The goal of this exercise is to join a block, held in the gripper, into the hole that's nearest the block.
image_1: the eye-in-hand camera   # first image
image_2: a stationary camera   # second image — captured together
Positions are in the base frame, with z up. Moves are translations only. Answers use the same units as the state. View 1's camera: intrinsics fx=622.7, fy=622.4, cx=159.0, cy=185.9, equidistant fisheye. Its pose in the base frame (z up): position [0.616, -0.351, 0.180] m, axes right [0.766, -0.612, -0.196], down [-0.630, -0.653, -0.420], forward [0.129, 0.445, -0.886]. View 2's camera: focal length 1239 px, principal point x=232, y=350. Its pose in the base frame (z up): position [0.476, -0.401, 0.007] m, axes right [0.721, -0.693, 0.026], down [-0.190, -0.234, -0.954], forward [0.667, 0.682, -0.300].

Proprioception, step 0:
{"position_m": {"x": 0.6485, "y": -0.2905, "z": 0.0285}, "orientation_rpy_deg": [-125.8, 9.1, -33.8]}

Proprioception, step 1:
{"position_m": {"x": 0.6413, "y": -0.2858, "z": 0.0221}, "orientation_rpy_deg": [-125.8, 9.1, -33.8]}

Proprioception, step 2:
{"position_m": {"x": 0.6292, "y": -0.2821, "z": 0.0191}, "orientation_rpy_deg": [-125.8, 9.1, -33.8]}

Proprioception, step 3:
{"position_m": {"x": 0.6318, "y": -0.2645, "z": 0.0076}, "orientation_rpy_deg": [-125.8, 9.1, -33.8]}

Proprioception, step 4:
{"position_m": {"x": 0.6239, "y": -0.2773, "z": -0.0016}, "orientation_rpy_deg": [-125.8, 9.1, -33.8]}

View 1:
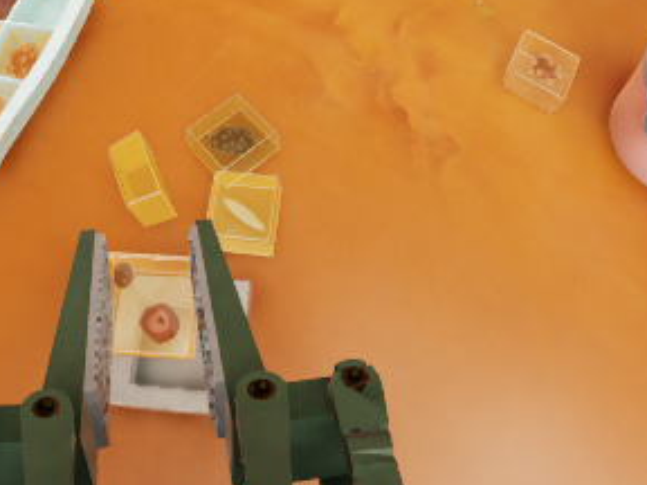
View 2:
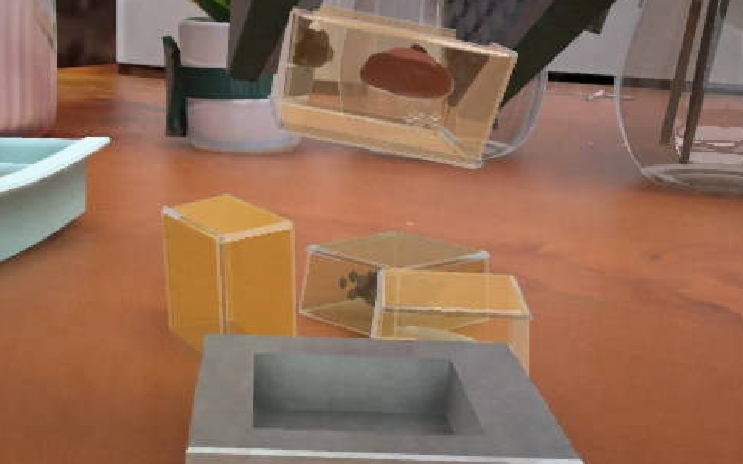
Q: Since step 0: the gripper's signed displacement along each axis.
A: {"x": -0.0246, "y": 0.0132, "z": -0.0301}

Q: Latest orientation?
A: [-125.8, 9.1, -33.8]

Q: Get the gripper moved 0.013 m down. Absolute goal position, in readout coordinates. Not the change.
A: {"x": 0.6239, "y": -0.2773, "z": -0.0146}

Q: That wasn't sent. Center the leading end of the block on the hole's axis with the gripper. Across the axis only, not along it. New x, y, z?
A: {"x": 0.6220, "y": -0.2805, "z": -0.0016}
